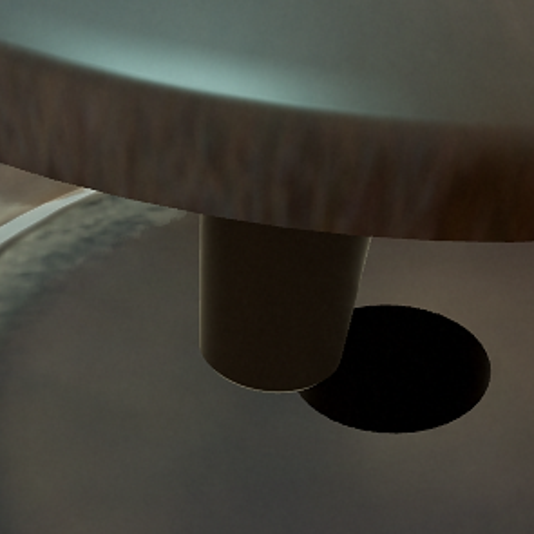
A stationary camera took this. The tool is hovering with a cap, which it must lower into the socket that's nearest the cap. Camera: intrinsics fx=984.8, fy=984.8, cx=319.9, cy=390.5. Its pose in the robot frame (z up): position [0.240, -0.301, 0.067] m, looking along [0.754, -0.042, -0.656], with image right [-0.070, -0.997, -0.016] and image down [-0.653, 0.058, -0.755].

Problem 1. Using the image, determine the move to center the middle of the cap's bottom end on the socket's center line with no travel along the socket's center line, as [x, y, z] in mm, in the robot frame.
[1.0, -12.6, 0.0]

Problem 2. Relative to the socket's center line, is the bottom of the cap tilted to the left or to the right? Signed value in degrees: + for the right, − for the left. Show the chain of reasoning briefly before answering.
Bottom at [269, 354]
30 mm back along its center line: [305, 65]
If it were straight, that would be at [251, 72]
The difference has a component of 52.8 px to the right
At about 11.93 px/mm, that's 52.8 / 11.93 = 4.4 mm
Its rear end leans asin(4.4 / 30) = 8° that way, so its bottom points to the left
=> -8

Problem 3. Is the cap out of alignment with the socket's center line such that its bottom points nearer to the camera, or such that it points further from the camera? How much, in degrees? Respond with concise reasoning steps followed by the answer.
If it were straight, the cap would be seen about 51° from end-on
It's seen about 56° from end-on
Its rear end leans 56 - 51 = 5° further from the camera, so its bottom points nearer to the camera
=> nearer, 5°

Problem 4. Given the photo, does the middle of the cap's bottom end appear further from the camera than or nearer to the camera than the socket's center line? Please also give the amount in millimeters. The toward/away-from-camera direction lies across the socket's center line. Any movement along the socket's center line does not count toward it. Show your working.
Bottom at [269, 354], socket at [389, 364]
Gap along the axis ≈ 3.1 mm
Pushed straight in, it lands at [271, 377]
Its miss has a component of 11.5 px nearer to the camera
Scale that way ≈ 6.08 px/mm
Offset = 11.5 / 6.08 = 1.9 mm
=> nearer, 1.9 mm
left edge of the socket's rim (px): [288, 365]
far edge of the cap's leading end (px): [271, 316]
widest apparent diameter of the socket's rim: 201 px
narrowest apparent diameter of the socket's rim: 127 px
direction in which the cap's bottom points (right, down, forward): [-0.13, 0.80, 0.59]
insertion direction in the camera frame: [0.02, 0.75, 0.66]
